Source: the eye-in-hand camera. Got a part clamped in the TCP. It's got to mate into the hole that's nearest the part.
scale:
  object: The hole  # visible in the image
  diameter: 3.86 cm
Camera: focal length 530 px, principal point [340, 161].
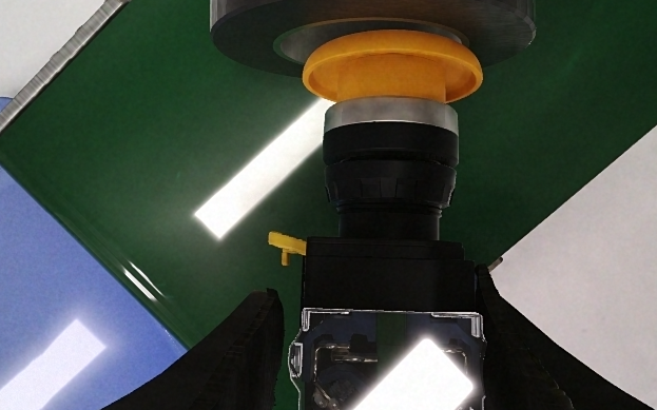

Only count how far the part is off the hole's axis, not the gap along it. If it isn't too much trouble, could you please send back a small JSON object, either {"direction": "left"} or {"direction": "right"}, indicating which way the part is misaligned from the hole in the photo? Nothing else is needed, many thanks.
{"direction": "right"}
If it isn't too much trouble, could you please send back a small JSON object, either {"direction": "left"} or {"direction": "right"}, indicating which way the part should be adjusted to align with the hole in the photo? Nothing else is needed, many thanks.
{"direction": "left"}
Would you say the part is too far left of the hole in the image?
No
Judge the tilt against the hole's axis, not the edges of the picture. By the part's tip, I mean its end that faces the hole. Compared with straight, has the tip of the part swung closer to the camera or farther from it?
farther
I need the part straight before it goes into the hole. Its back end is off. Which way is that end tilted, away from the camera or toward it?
Toward the camera.
